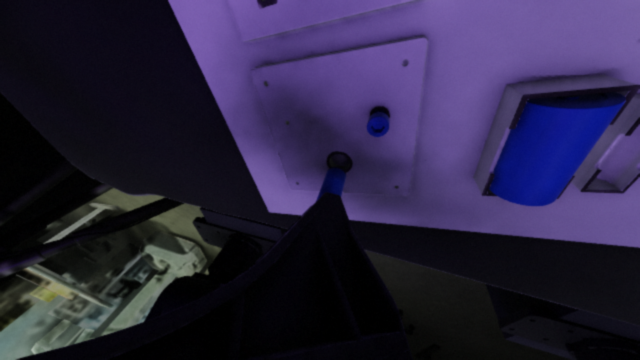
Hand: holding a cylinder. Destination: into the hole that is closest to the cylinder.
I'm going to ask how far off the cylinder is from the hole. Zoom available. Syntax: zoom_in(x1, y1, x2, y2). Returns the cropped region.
zoom_in(300, 130, 400, 230)
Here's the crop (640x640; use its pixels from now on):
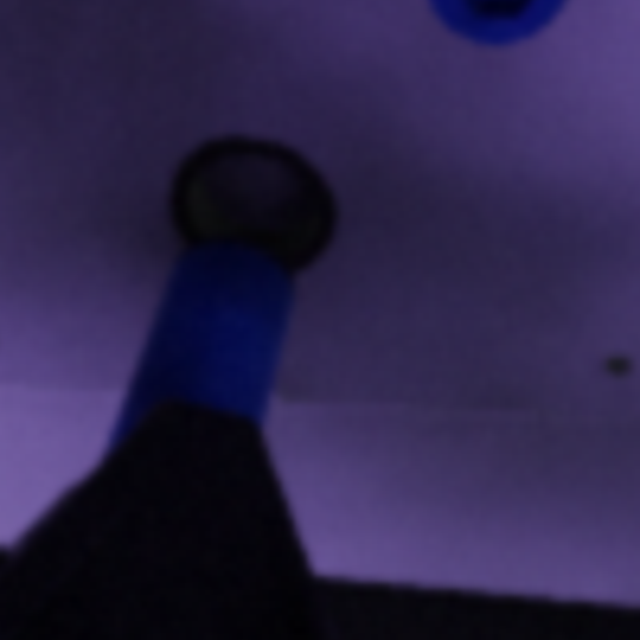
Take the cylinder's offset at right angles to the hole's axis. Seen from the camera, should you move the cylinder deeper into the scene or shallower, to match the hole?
Shallower
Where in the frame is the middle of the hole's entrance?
(252, 211)
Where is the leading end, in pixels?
(233, 284)
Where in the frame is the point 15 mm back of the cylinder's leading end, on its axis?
(209, 361)
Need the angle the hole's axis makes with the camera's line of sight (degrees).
36
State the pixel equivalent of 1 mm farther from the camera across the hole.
6.3
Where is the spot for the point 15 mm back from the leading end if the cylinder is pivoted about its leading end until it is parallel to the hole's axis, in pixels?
(207, 359)
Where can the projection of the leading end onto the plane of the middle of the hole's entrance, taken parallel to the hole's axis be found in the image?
(246, 247)
